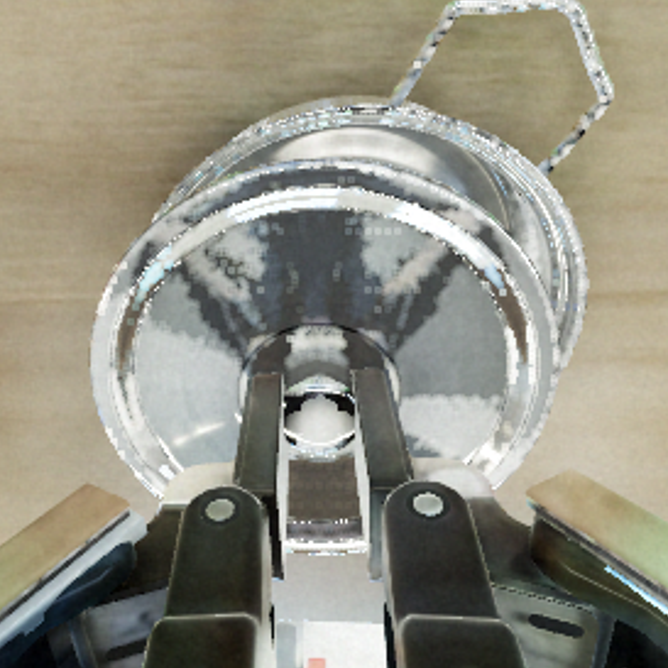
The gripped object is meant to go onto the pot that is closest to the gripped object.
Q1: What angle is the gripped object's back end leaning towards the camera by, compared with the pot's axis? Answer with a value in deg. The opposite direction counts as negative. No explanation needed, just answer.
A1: 6.7

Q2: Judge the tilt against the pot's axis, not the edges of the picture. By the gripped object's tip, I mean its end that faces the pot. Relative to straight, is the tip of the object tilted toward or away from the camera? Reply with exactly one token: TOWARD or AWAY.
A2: AWAY

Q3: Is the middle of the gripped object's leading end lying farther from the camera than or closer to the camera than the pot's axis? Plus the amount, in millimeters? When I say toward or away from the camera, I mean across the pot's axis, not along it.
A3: farther, 6 mm
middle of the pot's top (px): [351, 331]
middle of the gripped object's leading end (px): [318, 385]
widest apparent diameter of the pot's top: 459 px
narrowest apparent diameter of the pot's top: 371 px
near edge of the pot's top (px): [343, 104]
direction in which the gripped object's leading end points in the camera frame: [0.06, -0.48, 0.87]
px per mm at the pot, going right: 4.5
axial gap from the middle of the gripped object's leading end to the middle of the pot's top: 11 mm
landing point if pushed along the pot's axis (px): [317, 354]
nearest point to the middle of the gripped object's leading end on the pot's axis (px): [354, 362]
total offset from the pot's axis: 10 mm
